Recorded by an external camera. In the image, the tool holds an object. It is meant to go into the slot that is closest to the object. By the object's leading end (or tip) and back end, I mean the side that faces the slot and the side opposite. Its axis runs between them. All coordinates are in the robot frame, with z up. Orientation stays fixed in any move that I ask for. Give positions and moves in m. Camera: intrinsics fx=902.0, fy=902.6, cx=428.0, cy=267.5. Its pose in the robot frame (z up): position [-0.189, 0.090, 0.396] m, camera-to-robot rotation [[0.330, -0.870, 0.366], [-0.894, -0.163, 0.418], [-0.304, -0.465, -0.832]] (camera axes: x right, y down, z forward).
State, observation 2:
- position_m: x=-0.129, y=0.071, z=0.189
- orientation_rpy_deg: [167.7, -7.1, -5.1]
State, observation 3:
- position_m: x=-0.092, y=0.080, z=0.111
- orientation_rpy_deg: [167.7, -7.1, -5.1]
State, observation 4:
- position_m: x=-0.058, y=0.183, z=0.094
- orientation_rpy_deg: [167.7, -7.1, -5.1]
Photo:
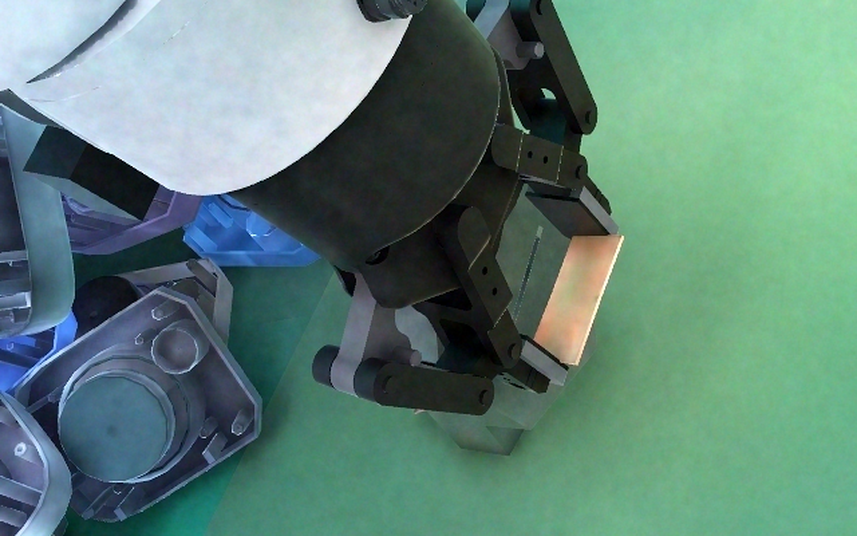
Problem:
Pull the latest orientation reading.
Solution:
[167.7, -7.1, -5.1]

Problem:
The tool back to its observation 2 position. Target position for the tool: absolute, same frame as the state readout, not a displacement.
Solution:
x=-0.129, y=0.071, z=0.189

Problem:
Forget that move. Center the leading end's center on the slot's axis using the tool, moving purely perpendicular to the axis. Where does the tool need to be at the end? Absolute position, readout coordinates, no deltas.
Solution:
x=-0.056, y=0.181, z=0.091

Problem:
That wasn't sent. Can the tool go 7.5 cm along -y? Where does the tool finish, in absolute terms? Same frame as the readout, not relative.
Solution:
x=-0.058, y=0.108, z=0.094
